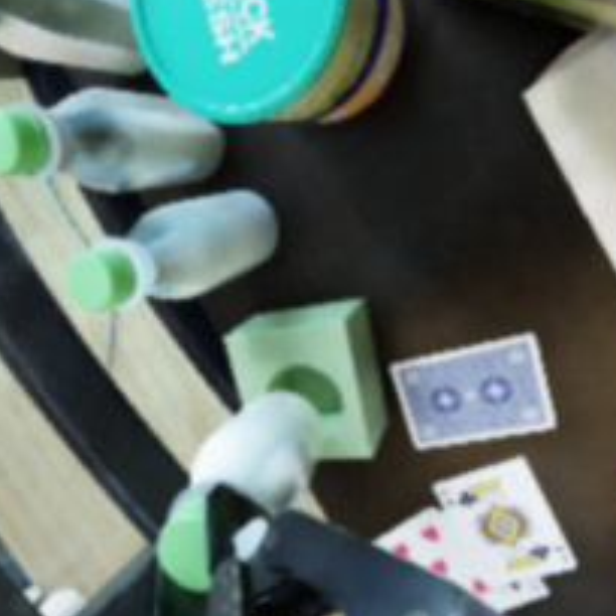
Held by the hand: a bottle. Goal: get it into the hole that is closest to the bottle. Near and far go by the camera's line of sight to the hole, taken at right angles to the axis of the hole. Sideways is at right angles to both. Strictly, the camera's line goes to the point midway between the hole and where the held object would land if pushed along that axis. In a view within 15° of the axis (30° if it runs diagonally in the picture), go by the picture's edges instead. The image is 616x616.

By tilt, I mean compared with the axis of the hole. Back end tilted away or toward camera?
toward
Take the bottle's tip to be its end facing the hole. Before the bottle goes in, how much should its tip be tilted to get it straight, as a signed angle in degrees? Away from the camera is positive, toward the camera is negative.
-19°
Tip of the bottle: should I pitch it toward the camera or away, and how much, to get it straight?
Toward, 19°
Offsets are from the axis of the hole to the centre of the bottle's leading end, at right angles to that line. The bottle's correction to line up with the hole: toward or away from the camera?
Toward
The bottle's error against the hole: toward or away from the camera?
Away
